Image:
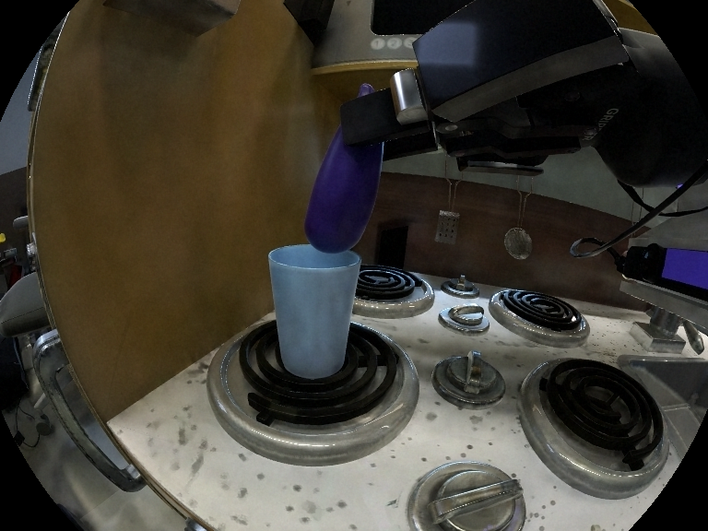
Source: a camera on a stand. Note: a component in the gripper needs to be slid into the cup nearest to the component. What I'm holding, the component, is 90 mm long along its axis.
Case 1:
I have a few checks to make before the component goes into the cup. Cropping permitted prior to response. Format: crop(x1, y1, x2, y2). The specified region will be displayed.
crop(210, 140, 410, 340)
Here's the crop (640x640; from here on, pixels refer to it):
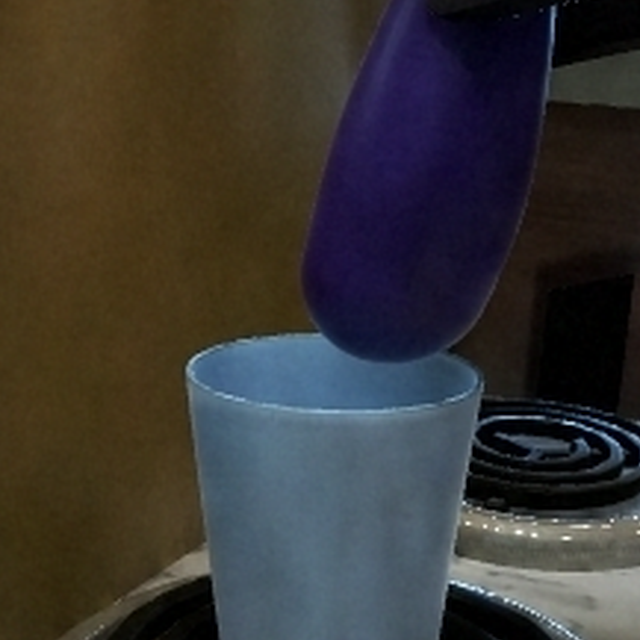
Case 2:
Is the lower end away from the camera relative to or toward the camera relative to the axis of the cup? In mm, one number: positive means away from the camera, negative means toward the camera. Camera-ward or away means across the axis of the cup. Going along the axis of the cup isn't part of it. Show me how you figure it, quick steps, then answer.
Lower end at (370, 358), cup at (335, 366)
Gap along the axis ≈ 2.0 mm
Pushed straight in, it lands at (369, 371)
Its miss has a component of 2.9 px toward the camera
Scale that way ≈ 1.57 px/mm
Offset = 2.9 / 1.57 = 1.8 mm
=> -1.8
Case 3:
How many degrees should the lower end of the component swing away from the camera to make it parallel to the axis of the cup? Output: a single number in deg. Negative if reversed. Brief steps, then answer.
If it were straight, the component would be seen about 76° from end-on
It's seen about 73° from end-on
Its back end leans 76 - 73 = 3° toward the camera, so its lower end points away from the camera
=> -3
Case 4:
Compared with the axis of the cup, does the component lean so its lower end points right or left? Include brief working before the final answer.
Lower end at (370, 358)
50 mm back along its center line: (456, 50)
If it were straight, that would be at (390, 41)
The difference has a component of 65.5 px right
At about 6.64 px/mm, that's 65.5 / 6.64 = 9.9 mm
Its back end leans asin(9.9 / 50) = 11° that way, so its lower end points left
=> Left
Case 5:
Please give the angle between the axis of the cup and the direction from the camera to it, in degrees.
75
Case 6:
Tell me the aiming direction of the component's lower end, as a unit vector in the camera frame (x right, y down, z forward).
[-0.28, 0.91, 0.31]
